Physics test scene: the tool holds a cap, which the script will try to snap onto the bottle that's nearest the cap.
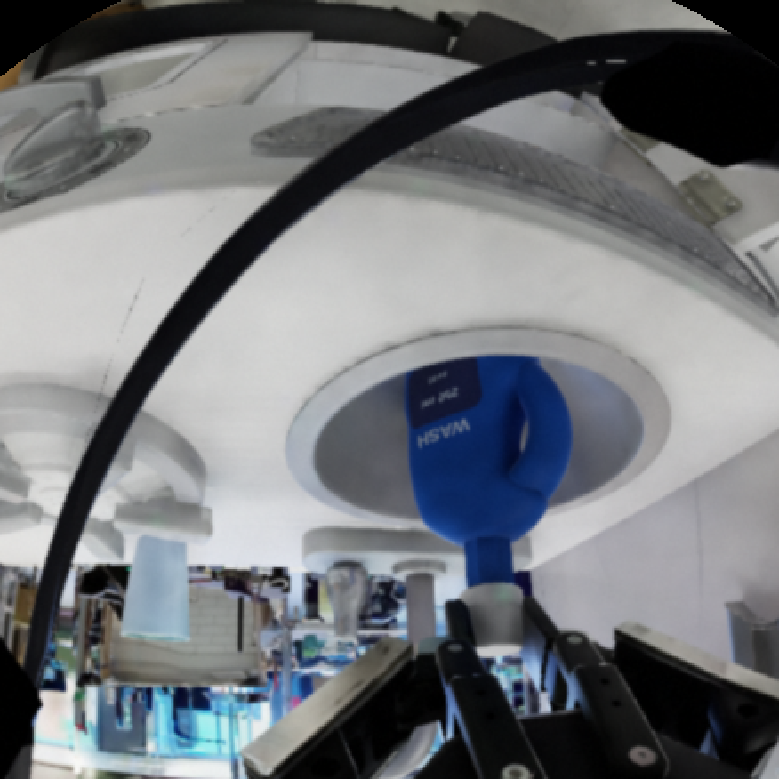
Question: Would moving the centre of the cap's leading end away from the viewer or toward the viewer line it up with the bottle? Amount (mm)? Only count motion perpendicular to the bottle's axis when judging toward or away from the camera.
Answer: Hard to tell from this view: probably between 10.0 mm toward and 6.0 mm away. A closer look or another angle would help.

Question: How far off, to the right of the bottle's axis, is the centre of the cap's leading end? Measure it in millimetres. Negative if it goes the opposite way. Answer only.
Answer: -0.4

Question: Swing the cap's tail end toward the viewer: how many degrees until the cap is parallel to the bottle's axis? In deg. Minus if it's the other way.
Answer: -10

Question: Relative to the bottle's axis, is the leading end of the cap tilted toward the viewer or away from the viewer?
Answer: away

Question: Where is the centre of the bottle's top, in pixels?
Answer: [491, 587]

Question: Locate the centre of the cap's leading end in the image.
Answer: [490, 594]

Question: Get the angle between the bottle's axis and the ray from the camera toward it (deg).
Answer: 79°

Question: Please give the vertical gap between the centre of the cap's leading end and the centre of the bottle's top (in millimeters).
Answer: 3.3 mm

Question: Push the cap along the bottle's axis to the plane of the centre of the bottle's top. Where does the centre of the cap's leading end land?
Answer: [489, 586]
